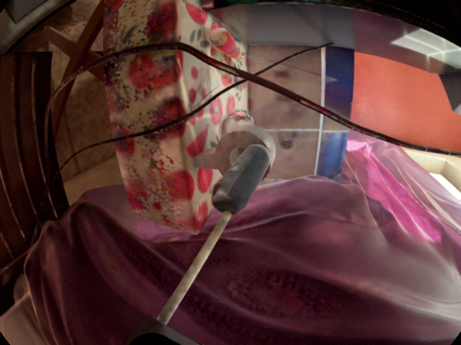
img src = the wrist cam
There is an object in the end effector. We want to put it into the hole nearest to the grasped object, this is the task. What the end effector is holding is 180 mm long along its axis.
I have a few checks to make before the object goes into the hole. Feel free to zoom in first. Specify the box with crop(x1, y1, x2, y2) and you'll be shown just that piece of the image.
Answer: crop(200, 100, 320, 220)
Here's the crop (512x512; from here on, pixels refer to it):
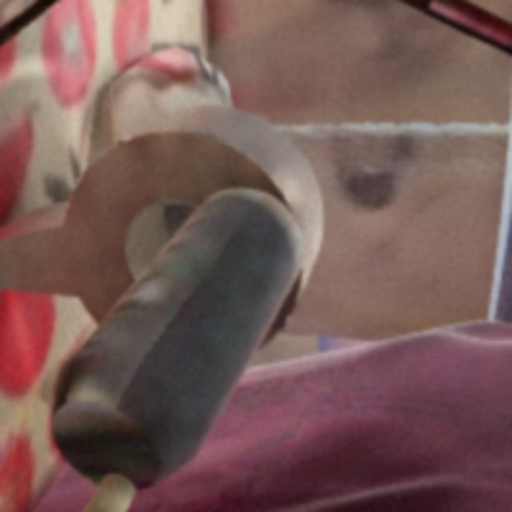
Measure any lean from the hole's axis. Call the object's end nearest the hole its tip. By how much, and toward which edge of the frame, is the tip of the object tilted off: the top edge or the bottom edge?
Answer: 11° toward the top edge
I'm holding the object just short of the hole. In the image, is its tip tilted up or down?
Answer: Up
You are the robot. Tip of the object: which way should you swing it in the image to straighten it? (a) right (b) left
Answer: b
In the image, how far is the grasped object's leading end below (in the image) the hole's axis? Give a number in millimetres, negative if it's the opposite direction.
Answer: -8.7
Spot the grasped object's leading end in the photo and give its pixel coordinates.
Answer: (255, 230)
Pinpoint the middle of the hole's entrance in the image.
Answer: (178, 255)
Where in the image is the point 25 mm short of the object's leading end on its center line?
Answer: (210, 301)
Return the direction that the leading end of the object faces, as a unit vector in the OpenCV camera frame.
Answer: [0.41, -0.54, 0.73]
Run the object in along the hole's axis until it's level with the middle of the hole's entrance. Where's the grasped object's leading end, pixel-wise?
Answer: (260, 223)
